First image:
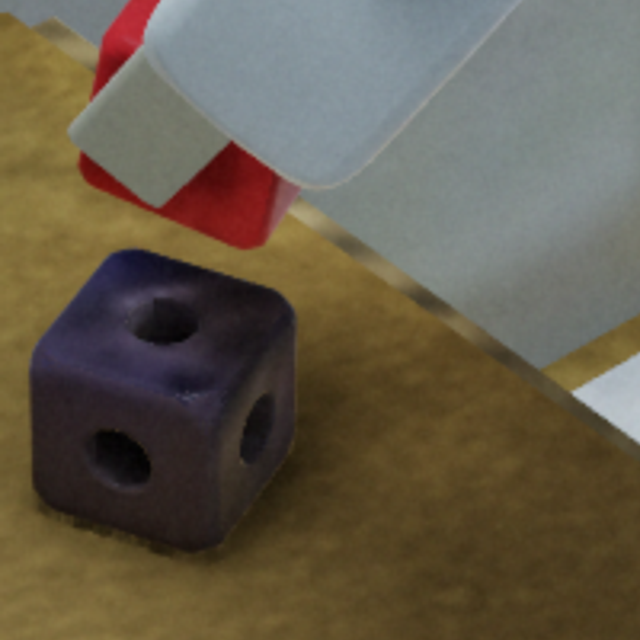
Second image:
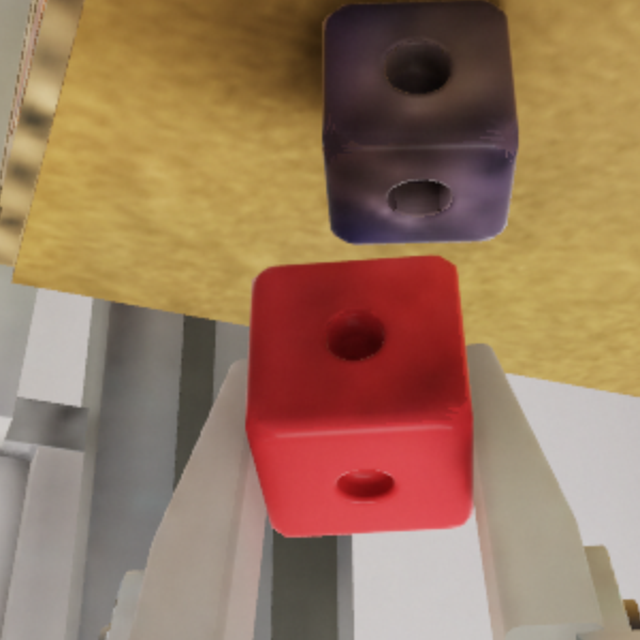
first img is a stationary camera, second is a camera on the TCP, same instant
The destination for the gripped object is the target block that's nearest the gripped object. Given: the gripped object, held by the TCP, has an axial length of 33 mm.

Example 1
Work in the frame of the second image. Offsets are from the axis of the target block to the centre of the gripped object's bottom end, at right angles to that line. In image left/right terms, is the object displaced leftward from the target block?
Yes
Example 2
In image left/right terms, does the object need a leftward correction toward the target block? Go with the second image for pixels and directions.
No
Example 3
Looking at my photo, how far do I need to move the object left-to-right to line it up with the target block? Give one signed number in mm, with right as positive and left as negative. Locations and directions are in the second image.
+11.3 mm
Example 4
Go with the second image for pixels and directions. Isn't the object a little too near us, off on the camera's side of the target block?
Yes
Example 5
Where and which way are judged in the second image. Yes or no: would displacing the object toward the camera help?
No
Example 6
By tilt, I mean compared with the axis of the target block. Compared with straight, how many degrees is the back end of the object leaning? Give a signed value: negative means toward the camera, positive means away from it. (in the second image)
-10°
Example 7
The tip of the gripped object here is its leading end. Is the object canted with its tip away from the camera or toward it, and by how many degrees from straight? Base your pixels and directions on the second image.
Tip away from the camera, 10°
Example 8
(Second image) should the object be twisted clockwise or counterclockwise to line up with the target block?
clockwise
